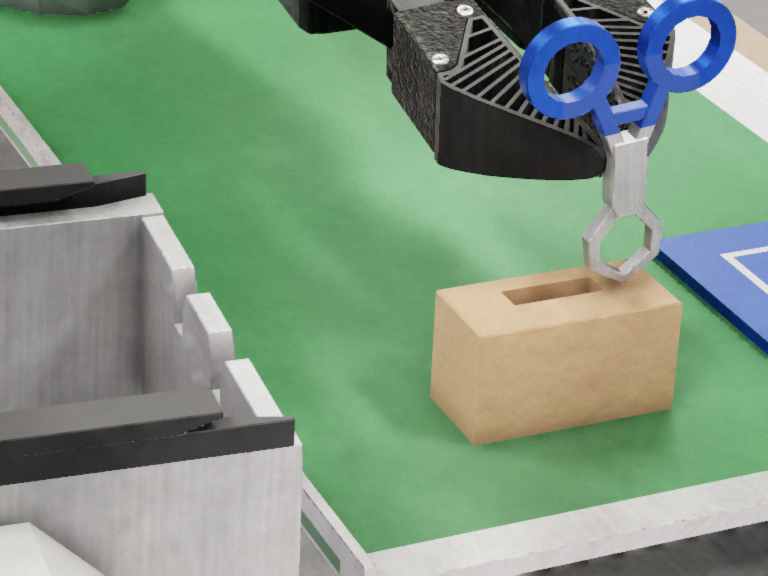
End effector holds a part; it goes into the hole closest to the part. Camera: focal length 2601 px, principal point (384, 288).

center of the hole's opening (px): (552, 290)
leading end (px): (621, 279)
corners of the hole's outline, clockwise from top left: (500, 291), (589, 276), (604, 290), (514, 305)
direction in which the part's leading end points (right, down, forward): [0.02, 0.84, 0.54]
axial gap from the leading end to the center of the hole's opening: 3.7 mm
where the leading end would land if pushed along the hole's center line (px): (619, 291)
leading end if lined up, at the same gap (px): (553, 278)
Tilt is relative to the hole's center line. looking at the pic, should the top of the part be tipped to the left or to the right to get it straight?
right
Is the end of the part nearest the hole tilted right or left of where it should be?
right
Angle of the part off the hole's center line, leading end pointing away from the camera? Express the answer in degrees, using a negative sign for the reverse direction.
6
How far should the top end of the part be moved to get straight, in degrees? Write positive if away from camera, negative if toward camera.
+6°
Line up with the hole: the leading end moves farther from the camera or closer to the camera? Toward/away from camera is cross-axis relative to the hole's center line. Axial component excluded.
closer
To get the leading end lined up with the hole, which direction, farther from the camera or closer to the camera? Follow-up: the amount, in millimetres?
closer, 3.0 mm
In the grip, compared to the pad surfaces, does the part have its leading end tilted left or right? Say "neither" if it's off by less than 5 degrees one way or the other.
neither
